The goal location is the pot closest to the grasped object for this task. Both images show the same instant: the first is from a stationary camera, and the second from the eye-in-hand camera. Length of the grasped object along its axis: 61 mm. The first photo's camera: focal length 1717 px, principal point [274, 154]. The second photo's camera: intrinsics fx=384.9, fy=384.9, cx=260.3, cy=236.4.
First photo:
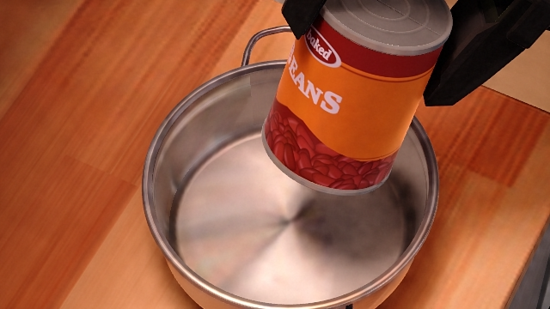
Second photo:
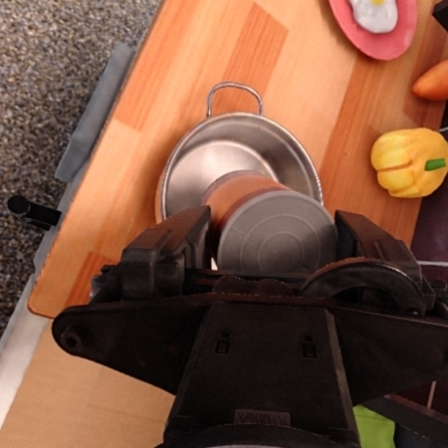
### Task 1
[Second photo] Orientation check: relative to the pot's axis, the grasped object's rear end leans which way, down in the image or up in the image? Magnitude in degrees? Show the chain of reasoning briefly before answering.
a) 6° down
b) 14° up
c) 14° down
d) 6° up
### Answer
Leading end at [242, 215]
50 mm back along its center line: [271, 245]
If it were straight, that would be at [304, 206]
The difference has a component of 32.9 px down in the image
At about 2.66 px/mm, that's 32.9 / 2.66 = 12.4 mm
Its rear end leans asin(12.4 / 50) = 14° that way, so its leading end points up in the image
Answer: c
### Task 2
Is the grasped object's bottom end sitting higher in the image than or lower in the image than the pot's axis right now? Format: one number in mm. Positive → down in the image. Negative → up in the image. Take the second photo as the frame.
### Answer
4.3
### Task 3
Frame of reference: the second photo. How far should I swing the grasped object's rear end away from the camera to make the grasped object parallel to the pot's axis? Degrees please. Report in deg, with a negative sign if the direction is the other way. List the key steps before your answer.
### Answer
Leading end at [242, 215]
50 mm back along its center line: [271, 245]
If it were straight, that would be at [304, 206]
The difference has a component of 32.8 px towards the camera
At about 2.2 px/mm, that's 32.8 / 2.2 = 14.9 mm
Its rear end leans asin(14.9 / 50) = 17° that way, so its leading end points away from the camera
Answer: 17
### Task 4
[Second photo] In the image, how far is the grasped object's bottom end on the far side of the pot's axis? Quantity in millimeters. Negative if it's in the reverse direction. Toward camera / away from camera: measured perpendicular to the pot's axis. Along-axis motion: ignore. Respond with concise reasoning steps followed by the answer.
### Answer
The second photo: leading end at [242, 215], pot at [253, 204]
The first photo: leading end at [326, 149], pot at [289, 179]
Let g be the gap along the axis, d the offset away from the second photo's camera, and s the offset downward in the second photo
s ≈ 4.3 mm
In the second photo it looks -5.8 mm out along the axis: 0.5 g + 0.87 d - 0.02 s = -5.8
In the first photo it looks 12.1 mm across the axis (right is positive): -1.0 d - 0.08 s = 12.1
Solving: g = 10.2 mm, d = -12.4 mm
Answer: -12.4
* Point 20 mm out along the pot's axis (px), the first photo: [289, 146]
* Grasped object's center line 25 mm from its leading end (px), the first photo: [348, 91]
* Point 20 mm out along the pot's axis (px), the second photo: [273, 201]
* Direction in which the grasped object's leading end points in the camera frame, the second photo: [-0.26, -0.28, 0.92]
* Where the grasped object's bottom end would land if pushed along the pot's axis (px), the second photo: [233, 216]
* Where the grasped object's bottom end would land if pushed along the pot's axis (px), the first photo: [325, 165]
